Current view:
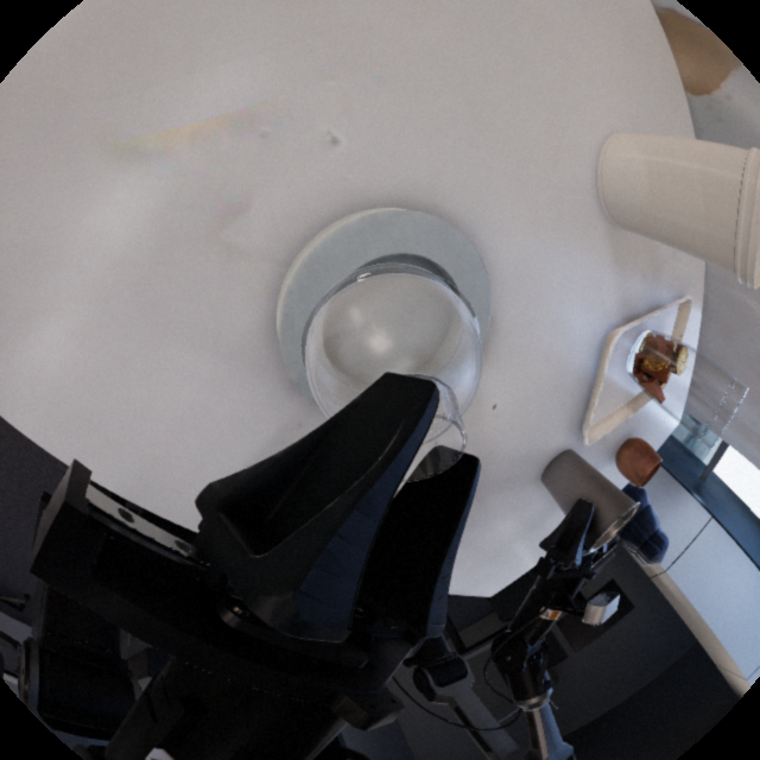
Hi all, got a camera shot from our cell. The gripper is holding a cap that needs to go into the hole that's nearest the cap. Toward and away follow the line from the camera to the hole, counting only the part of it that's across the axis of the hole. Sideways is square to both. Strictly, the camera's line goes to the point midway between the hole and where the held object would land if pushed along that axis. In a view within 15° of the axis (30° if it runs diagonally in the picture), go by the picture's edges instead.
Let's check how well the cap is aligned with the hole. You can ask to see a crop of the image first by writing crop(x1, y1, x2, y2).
crop(190, 120, 530, 460)
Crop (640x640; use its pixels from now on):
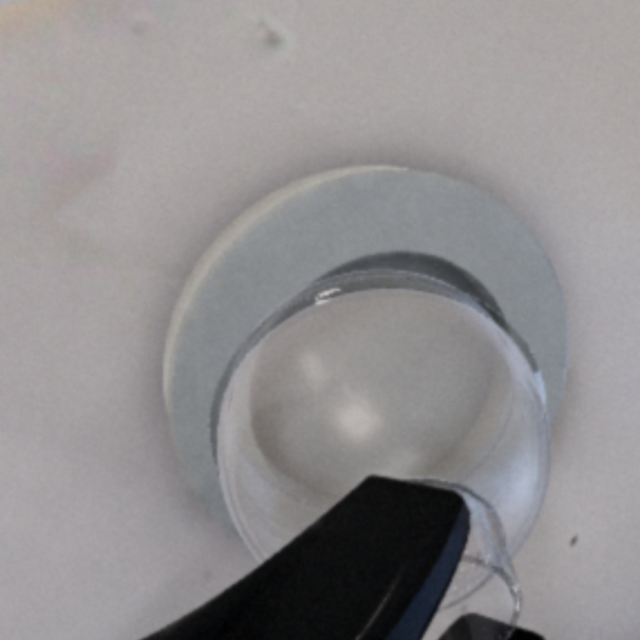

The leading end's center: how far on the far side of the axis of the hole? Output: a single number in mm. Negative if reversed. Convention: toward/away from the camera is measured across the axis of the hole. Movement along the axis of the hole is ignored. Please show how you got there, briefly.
Leading end at (375, 406), hole at (391, 392)
Gap along the axis ≈ 12.7 mm
Pushed straight in, it lands at (359, 389)
Its miss has a component of 24.2 px towards the camera
Scale that way ≈ 2.88 px/mm
Offset = 24.2 / 2.88 = 8.4 mm
Final answer: -8.4

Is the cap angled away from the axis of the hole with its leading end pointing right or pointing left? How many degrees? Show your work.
Leading end at (375, 406)
20 mm back along its center line: (384, 449)
If it were straight, that would be at (403, 438)
The difference has a component of 21.8 px left
At about 4.0 px/mm, that's 21.8 / 4.0 = 5.4 mm
Its tail end leans asin(5.4 / 20) = 16° that way, so its leading end points right
Final answer: Right, 16 degrees
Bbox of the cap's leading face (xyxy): [229, 269, 515, 513]
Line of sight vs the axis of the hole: 32 degrees
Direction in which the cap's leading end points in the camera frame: [-0.09, -0.65, 0.76]
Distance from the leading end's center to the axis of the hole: 10.4 mm
